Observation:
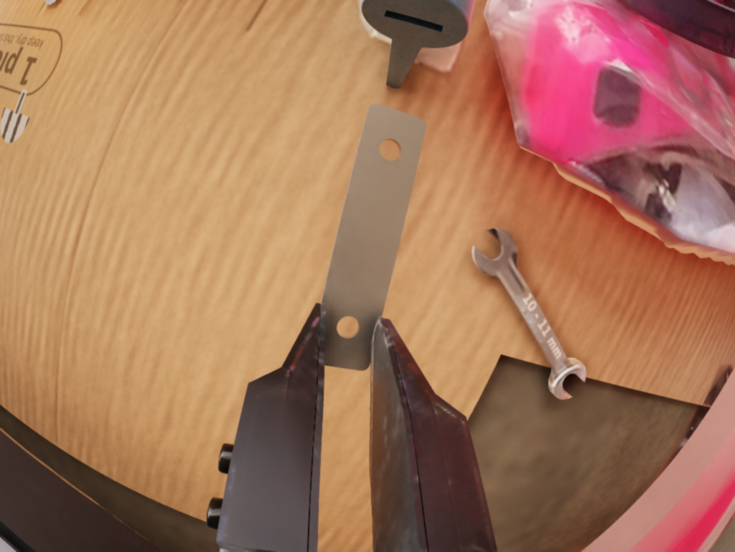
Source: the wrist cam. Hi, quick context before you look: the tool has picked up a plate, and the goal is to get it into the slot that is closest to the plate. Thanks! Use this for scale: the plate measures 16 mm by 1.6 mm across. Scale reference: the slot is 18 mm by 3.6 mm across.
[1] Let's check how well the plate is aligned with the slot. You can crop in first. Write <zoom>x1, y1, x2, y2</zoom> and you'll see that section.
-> <zoom>180, 0, 620, 440</zoom>
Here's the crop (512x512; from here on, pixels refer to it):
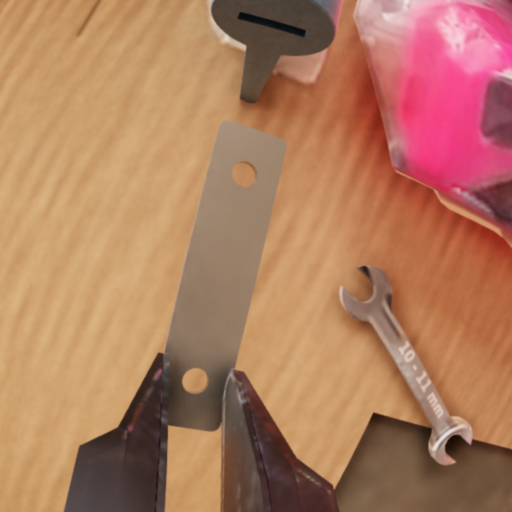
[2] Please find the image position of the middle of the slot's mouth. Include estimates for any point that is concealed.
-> (272, 24)
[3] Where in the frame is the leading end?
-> (254, 130)
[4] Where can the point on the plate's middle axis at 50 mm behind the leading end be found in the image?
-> (202, 349)
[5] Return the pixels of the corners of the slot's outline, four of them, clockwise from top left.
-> (238, 11), (307, 30), (304, 37), (237, 18)
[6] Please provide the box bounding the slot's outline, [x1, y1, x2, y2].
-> [237, 11, 307, 37]
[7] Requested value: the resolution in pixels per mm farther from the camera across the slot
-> 2.0
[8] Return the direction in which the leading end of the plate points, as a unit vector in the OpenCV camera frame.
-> [0.23, -0.97, -0.07]
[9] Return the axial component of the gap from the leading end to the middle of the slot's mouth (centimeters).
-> 3.29 cm
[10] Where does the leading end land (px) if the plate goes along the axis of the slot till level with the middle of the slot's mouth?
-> (285, 16)
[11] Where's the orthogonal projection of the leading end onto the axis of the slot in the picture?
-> (241, 134)
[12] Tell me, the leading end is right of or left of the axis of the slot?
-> Right
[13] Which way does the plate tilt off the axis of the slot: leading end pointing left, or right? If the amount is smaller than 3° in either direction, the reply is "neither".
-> neither
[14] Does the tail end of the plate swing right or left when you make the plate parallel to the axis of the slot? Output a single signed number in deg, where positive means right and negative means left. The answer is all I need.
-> -1
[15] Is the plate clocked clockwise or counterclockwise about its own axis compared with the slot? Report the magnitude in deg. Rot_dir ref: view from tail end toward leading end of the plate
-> Clockwise, 11°
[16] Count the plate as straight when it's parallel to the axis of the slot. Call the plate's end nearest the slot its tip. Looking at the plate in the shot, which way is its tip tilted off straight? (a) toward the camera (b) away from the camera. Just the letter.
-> b
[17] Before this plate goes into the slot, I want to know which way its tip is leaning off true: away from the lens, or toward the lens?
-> Away from the lens
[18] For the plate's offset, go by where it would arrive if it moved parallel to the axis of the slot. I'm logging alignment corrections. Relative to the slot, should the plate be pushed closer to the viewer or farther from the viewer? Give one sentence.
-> It should be pushed farther from the viewer.
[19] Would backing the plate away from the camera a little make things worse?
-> No
